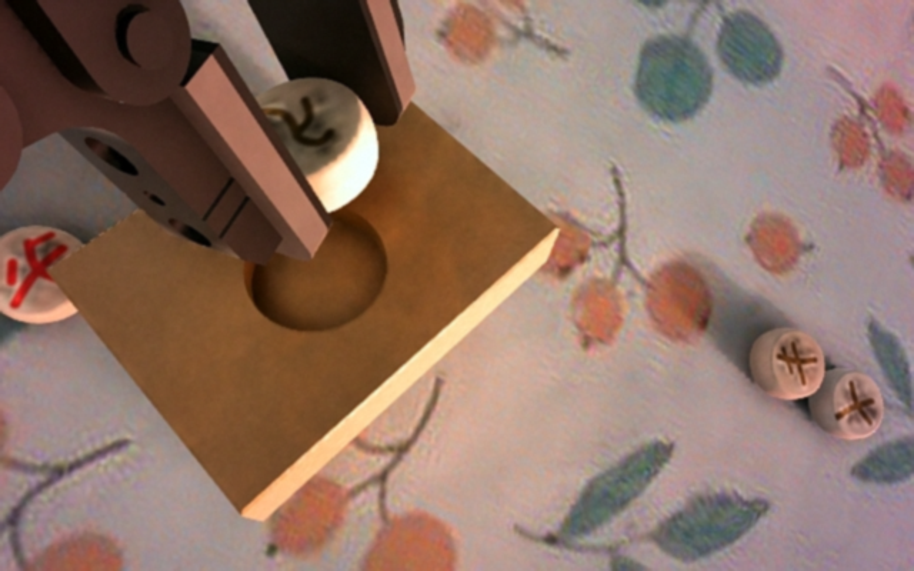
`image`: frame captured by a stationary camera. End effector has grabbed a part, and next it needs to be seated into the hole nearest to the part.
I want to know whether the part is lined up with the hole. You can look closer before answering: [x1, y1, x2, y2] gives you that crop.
[90, 0, 480, 390]
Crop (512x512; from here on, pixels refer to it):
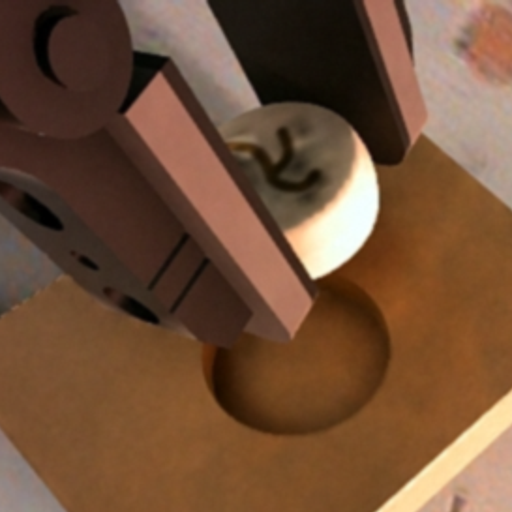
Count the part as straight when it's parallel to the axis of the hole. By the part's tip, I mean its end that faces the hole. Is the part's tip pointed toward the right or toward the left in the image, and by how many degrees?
Toward the right, 9°
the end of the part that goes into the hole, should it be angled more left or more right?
left
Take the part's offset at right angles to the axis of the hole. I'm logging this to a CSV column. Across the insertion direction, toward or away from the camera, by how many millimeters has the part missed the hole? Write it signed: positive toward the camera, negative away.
-10.9
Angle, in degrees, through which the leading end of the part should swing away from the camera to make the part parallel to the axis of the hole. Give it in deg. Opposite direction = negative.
+8
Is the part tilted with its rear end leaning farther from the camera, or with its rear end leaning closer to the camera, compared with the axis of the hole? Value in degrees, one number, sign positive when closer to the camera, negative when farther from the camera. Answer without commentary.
-8
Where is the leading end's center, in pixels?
(296,218)
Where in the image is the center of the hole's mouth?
(296,348)
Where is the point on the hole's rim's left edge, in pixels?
(203,374)
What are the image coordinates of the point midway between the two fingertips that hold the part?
(281,179)
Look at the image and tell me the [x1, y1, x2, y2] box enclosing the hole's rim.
[201, 268, 390, 435]
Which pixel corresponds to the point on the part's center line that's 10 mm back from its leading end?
(267,166)
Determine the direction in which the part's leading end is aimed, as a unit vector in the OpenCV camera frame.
[0.14, 0.48, 0.87]
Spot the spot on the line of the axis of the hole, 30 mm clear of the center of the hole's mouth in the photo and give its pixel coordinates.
(254,227)
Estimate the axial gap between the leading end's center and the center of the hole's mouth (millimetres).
14.9 mm
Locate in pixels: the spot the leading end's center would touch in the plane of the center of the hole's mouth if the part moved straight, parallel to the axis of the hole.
(311,277)
